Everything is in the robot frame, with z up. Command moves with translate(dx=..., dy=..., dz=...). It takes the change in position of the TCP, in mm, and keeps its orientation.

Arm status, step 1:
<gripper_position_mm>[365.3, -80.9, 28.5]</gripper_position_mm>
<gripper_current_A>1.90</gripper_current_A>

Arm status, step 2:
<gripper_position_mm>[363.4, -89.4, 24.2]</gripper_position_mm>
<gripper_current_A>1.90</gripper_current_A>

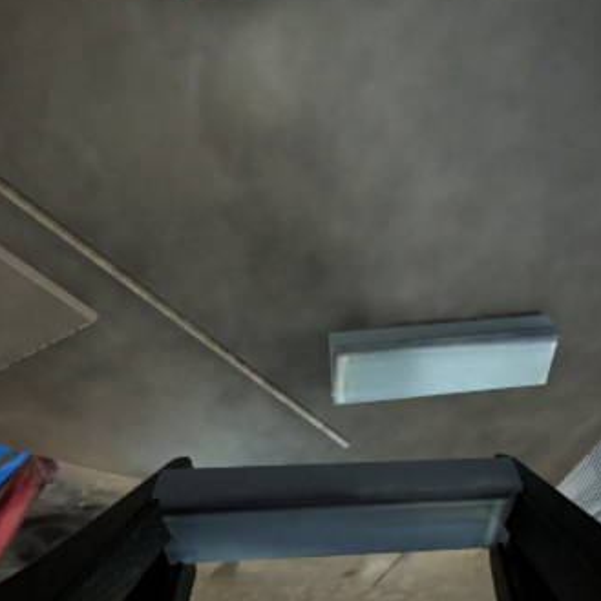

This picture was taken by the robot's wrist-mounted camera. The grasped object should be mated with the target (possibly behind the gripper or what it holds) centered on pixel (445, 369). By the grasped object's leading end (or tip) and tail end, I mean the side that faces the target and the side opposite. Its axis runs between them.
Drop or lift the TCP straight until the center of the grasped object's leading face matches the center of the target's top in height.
translate(dx=0.0, dy=0.0, dz=-31.8)

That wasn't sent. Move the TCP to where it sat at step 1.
translate(dx=1.9, dy=8.5, dz=4.3)
